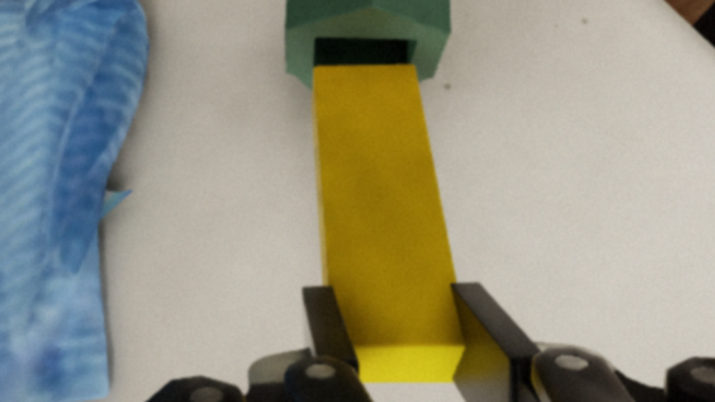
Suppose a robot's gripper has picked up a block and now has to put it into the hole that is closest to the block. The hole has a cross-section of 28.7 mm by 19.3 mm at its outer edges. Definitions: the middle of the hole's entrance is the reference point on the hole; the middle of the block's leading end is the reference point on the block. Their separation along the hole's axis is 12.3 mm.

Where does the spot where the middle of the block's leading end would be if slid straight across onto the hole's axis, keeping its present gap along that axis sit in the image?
(362, 92)
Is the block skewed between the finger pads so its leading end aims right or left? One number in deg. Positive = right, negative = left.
3
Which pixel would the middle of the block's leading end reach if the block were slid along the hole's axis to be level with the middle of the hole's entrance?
(361, 49)
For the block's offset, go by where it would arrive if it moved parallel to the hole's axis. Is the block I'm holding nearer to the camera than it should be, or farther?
It's nearer than it should be.
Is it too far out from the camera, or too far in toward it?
Too far in toward the camera, 3.6 mm.
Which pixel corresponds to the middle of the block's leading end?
(361, 87)
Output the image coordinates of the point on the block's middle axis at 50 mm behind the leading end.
(380, 236)
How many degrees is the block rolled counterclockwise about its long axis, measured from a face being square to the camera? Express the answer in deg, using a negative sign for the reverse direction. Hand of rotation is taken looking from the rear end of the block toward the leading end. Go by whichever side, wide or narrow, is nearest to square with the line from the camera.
-10
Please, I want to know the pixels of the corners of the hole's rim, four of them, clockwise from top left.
(314, 36), (417, 39), (408, 72), (312, 69)
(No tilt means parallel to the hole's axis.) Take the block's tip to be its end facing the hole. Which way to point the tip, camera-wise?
Toward the camera.
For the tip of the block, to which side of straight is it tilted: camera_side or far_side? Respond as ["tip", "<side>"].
["tip", "far_side"]
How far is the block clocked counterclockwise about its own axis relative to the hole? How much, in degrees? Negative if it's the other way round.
0
